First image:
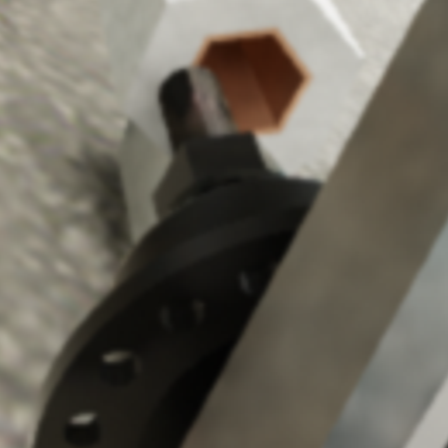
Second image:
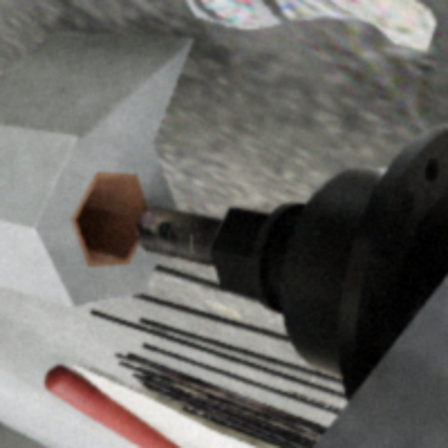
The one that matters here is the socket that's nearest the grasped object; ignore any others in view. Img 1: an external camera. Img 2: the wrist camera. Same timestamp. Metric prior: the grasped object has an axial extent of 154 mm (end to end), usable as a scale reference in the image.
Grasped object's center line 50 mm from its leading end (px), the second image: [414, 284]
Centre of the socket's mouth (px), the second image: [112, 219]
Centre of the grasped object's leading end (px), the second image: [150, 228]
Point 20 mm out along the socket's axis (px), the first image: [281, 179]
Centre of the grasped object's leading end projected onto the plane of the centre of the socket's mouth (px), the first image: [186, 84]
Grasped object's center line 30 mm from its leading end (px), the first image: [240, 247]
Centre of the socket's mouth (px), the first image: [244, 85]
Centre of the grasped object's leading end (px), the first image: [188, 90]
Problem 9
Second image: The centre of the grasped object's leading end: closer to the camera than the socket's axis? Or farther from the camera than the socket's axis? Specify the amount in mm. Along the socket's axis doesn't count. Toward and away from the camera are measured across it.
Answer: Farther, 7.1 mm
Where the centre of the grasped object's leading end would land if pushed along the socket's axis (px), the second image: [143, 227]
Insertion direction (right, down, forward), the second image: [-0.78, -0.18, 0.60]
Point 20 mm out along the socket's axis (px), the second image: [206, 240]
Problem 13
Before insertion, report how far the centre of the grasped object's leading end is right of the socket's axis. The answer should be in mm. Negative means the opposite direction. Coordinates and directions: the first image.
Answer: -6.5
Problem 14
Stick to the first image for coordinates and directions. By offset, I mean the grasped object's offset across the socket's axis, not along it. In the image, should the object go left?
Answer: No
